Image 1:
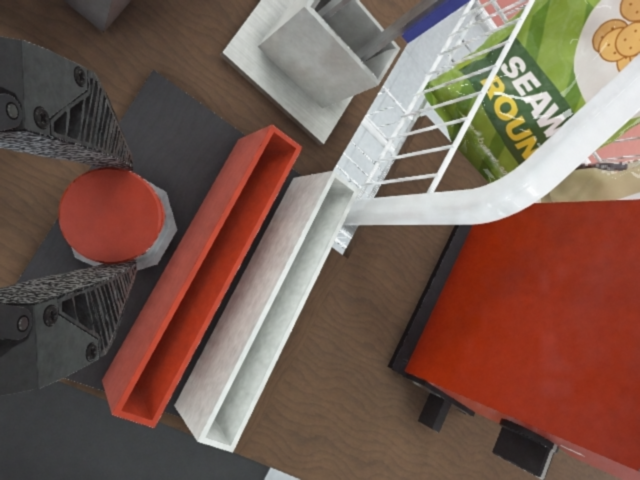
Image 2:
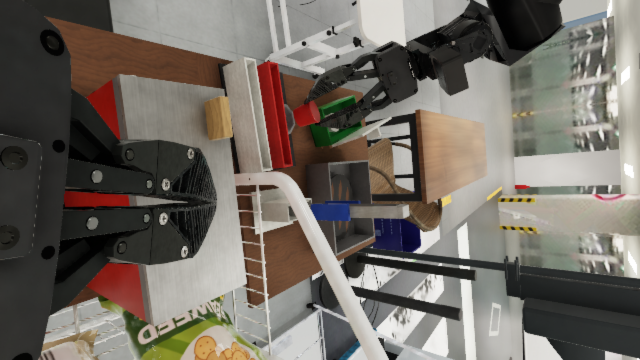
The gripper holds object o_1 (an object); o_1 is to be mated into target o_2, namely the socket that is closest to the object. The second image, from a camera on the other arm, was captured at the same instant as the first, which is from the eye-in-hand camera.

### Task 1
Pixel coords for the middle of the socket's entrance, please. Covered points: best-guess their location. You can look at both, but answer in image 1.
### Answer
(123, 223)

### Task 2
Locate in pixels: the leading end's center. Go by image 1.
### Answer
(130, 215)

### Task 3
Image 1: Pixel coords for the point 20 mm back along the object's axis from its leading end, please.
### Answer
(119, 215)

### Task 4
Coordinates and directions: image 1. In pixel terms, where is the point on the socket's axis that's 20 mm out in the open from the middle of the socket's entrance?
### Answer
(128, 223)

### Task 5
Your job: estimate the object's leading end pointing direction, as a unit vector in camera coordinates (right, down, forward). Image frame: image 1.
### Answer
[-0.17, -0.06, 0.98]

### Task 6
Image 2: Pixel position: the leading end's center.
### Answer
(297, 118)

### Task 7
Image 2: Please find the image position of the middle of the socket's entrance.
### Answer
(284, 119)

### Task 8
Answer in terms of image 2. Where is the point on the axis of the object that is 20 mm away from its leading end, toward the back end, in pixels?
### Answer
(308, 113)

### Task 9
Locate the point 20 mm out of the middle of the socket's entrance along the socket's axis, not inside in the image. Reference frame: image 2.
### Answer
(292, 117)

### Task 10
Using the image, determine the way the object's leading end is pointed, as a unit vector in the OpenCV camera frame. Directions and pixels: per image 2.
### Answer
[-0.89, 0.27, 0.37]

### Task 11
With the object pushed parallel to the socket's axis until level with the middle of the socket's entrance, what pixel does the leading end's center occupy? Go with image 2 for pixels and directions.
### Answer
(285, 120)

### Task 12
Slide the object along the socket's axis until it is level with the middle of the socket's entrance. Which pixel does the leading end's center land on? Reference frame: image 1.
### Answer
(122, 216)

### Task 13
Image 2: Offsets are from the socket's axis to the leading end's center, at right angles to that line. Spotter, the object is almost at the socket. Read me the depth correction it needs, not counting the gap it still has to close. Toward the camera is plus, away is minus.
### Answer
+1.8 mm

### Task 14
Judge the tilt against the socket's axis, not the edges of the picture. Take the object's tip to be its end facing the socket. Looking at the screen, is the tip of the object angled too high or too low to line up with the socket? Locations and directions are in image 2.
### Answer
Too low

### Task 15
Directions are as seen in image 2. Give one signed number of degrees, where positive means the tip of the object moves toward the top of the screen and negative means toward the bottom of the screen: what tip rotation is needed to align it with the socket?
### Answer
8.5

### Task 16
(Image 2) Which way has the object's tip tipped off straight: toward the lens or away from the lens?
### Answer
Toward the lens, by 18.9°.

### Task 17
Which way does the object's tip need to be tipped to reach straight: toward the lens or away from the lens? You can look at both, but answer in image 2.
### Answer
Away from the lens, by 18.9°.
